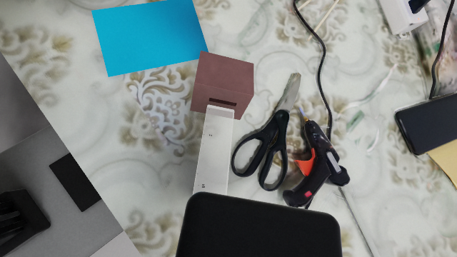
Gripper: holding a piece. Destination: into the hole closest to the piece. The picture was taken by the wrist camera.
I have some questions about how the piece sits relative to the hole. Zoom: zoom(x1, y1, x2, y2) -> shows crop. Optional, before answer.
zoom(170, 80, 300, 210)
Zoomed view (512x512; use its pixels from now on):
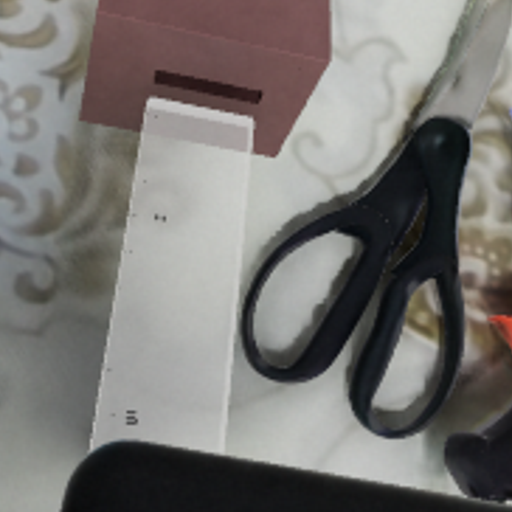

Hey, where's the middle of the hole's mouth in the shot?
(208, 87)

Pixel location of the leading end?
(200, 111)

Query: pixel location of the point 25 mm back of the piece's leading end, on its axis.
(190, 190)

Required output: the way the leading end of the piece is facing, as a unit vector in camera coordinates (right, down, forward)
[0.09, -0.88, 0.46]

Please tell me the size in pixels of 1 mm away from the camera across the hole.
2.2

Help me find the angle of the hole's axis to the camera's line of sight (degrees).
52

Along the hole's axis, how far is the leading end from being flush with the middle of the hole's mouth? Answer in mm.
8.2 mm

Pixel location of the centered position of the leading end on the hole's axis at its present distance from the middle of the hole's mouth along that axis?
(206, 110)

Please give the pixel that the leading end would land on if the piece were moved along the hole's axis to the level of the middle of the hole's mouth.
(202, 88)

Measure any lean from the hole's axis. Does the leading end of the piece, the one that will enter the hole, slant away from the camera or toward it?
toward

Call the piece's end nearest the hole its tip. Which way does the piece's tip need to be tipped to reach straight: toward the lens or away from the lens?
Away from the lens, by 3°.

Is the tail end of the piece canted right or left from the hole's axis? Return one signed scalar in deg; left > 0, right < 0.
1

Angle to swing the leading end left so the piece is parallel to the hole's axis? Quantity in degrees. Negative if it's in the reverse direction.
1
